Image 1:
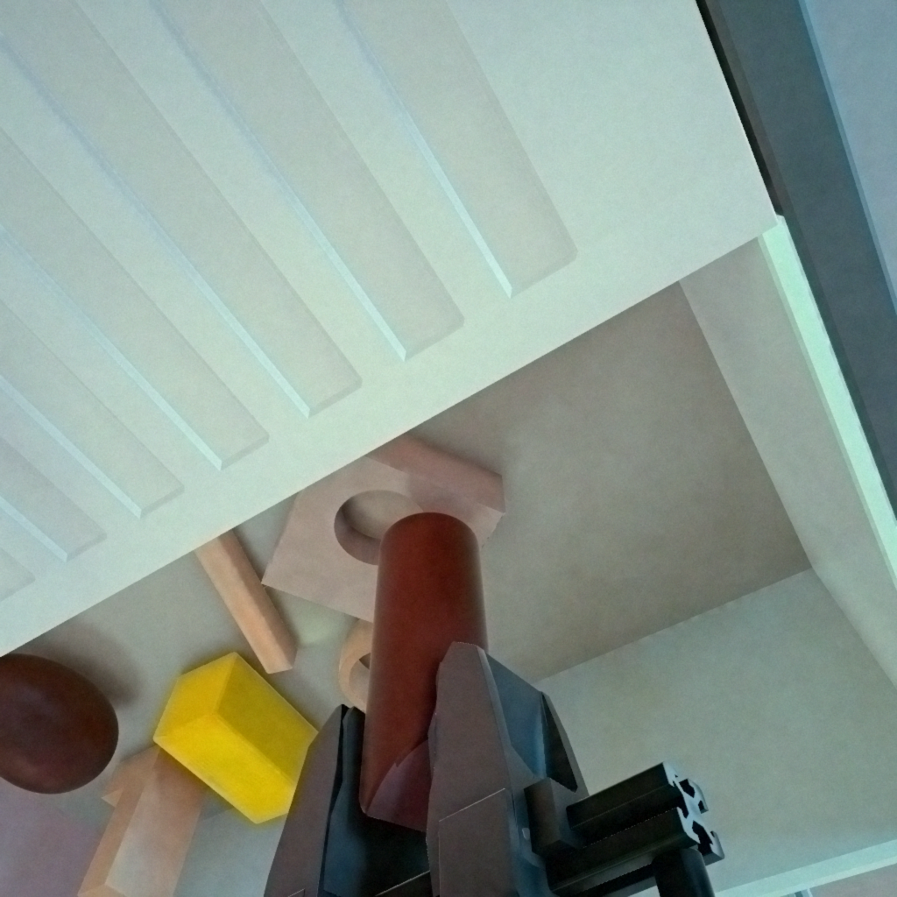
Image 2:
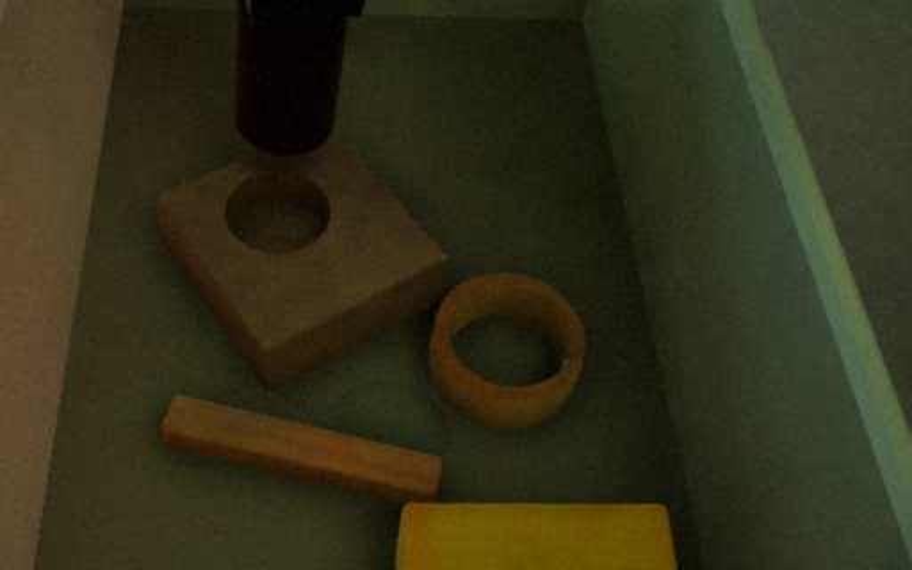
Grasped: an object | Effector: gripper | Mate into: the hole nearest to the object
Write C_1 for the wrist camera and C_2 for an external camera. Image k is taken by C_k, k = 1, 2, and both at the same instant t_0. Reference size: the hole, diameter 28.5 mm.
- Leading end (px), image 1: [429, 549]
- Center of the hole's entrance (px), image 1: [381, 529]
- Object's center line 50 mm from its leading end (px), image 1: [430, 710]
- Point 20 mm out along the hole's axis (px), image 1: [375, 573]
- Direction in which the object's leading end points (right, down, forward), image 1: [-0.03, -0.56, 0.83]
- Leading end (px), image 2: [284, 118]
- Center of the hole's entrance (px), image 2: [277, 211]
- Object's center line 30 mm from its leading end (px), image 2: [290, 32]
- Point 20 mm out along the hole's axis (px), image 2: [275, 161]
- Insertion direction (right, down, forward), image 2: [-0.11, 0.59, 0.80]
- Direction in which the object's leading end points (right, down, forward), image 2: [-0.18, 0.58, 0.80]
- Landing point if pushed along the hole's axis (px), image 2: [285, 165]
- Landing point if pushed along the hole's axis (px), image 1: [431, 509]
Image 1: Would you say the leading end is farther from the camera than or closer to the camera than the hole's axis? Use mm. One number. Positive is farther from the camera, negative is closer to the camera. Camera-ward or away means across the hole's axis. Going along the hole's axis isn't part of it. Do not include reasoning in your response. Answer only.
-8.8
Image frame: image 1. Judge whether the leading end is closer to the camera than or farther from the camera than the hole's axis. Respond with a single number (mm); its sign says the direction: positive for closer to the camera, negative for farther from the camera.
8.8
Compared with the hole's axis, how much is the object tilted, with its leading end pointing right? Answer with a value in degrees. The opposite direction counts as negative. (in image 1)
-2
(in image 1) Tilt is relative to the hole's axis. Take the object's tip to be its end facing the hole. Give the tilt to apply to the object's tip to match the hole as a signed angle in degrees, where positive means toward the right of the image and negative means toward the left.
+2°
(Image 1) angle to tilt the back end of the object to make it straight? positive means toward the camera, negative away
+4°
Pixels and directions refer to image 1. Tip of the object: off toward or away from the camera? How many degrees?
Toward, 4°
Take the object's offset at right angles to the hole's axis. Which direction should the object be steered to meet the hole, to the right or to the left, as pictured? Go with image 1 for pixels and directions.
It should be steered to the left.
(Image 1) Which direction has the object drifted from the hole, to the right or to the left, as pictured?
It has drifted to the right.
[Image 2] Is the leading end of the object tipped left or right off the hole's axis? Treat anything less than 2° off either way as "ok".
Left
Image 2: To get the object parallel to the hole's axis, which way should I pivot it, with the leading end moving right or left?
Right
